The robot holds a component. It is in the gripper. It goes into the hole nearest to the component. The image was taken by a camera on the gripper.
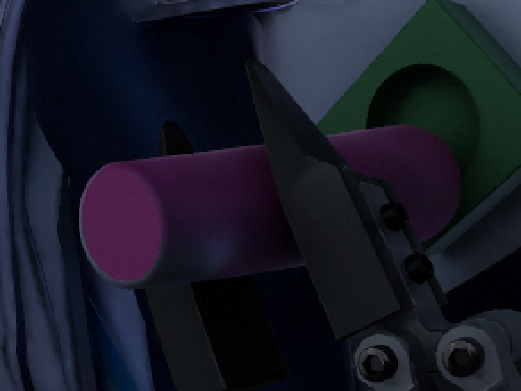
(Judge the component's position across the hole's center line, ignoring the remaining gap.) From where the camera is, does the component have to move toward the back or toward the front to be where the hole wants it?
front
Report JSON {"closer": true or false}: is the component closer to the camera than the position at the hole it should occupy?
{"closer": false}
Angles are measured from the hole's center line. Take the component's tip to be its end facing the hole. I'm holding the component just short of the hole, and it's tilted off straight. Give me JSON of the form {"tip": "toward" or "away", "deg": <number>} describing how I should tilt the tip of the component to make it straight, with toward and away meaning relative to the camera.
{"tip": "toward", "deg": 12}
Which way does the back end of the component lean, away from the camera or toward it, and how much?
Toward the camera, 12 degrees.
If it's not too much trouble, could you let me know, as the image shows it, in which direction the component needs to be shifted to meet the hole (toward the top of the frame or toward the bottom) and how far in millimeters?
Toward the top of the frame, 17.6 mm
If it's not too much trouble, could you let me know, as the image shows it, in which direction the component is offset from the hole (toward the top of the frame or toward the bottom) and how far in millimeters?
Toward the bottom of the frame, 17.6 mm
